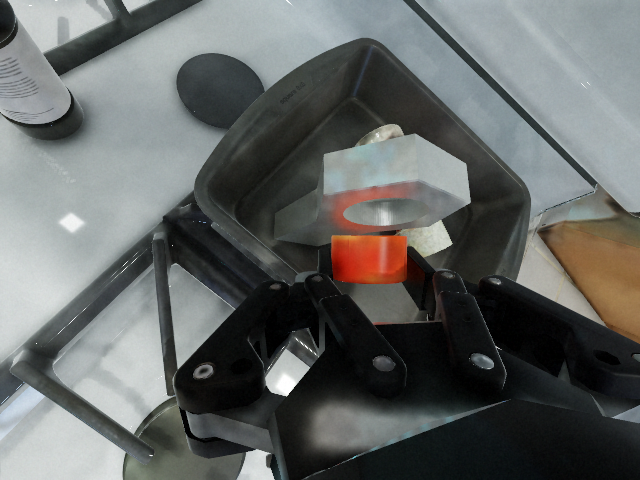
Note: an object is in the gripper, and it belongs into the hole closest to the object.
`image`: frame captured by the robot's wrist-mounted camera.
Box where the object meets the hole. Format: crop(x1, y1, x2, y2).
crop(230, 140, 440, 350)
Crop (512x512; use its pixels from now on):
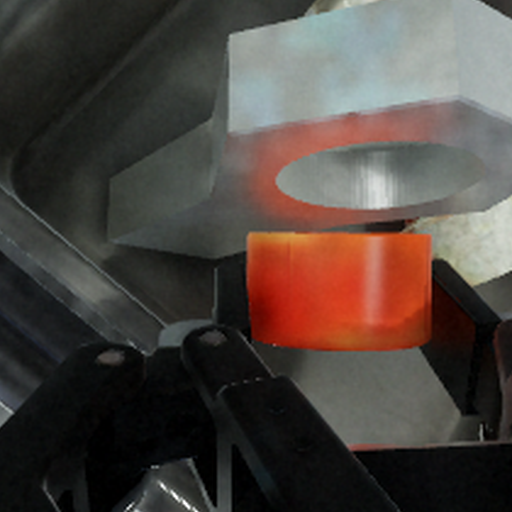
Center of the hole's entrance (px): (377, 179)
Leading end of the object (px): (337, 233)
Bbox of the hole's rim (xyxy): [276, 141, 485, 208]
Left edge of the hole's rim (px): (276, 184)
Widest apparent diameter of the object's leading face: 184 px
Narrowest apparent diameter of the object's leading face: 2 px
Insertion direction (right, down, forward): [0.02, -0.97, 0.23]
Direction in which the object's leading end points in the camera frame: [0.01, -1.00, -0.02]
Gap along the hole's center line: 7.9 mm
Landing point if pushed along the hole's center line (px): (337, 201)
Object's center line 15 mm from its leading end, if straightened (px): (339, 295)
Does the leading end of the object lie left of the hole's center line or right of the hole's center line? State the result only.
Left
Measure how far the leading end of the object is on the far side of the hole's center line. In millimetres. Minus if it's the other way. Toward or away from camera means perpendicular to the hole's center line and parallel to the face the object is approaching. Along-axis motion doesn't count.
14.8
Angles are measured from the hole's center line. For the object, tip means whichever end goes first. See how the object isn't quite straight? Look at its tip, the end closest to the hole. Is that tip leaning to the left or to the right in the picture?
Right
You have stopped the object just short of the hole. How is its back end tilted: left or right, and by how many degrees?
Left, 2.5°
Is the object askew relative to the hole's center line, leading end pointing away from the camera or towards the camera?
Towards
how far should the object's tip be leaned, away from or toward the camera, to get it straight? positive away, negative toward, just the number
+14.5°
